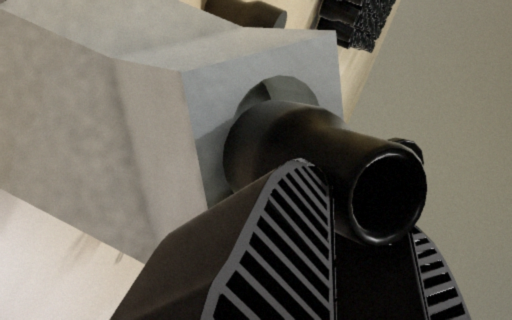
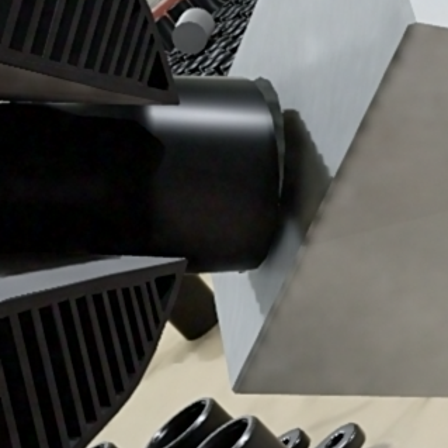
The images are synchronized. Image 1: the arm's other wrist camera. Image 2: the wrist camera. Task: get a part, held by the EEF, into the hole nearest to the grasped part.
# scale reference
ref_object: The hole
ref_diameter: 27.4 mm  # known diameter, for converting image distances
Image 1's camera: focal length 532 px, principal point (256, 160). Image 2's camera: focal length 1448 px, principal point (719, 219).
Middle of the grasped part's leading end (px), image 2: (245, 174)
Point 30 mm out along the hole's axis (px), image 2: (16, 150)
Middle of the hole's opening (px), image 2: (249, 174)
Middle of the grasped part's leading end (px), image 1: (273, 154)
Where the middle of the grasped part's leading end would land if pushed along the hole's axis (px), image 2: (262, 176)
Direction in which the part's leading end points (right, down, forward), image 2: [0.80, -0.04, 0.60]
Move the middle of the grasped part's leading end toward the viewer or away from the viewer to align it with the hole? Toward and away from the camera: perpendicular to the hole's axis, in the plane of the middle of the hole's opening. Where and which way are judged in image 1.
Away
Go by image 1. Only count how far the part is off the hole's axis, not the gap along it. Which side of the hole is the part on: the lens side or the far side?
the lens side
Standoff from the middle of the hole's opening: 2.5 mm
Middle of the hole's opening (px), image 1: (278, 132)
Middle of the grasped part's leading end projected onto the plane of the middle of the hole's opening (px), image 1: (267, 152)
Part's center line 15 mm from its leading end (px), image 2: (130, 176)
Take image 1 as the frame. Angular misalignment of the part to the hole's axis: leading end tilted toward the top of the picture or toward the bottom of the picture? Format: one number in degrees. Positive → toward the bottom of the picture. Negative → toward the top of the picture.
0
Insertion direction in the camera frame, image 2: [0.81, 0.09, 0.58]
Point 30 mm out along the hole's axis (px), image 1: (367, 159)
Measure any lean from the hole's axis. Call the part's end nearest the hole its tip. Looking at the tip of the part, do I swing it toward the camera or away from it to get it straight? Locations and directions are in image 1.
Toward
